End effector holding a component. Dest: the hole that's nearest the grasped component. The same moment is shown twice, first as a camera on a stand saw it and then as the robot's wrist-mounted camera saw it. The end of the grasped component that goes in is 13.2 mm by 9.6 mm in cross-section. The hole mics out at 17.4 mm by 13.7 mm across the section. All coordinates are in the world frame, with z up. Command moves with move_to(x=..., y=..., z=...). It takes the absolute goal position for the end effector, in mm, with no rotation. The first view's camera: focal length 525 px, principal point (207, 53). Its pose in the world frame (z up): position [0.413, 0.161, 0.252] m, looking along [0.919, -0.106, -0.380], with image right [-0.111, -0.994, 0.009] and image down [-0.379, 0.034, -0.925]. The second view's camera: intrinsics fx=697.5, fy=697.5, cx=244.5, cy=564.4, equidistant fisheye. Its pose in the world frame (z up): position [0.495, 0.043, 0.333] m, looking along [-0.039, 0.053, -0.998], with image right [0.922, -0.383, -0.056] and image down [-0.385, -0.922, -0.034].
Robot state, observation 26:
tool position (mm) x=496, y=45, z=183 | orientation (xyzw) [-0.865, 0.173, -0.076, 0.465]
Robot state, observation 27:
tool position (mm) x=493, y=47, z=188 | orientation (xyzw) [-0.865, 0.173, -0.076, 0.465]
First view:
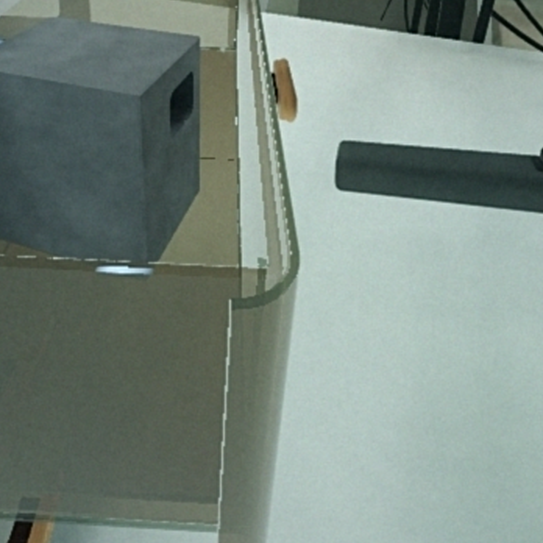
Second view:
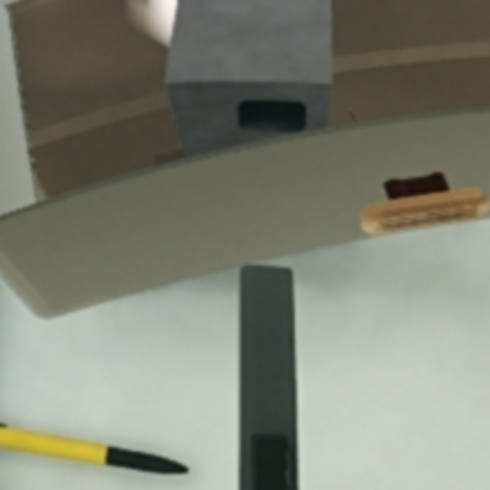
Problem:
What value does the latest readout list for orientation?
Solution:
[-0.865, 0.173, -0.076, 0.465]
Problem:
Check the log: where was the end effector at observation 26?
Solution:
x=496, y=45, z=183
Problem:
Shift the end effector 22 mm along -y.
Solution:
move_to(x=493, y=25, z=188)
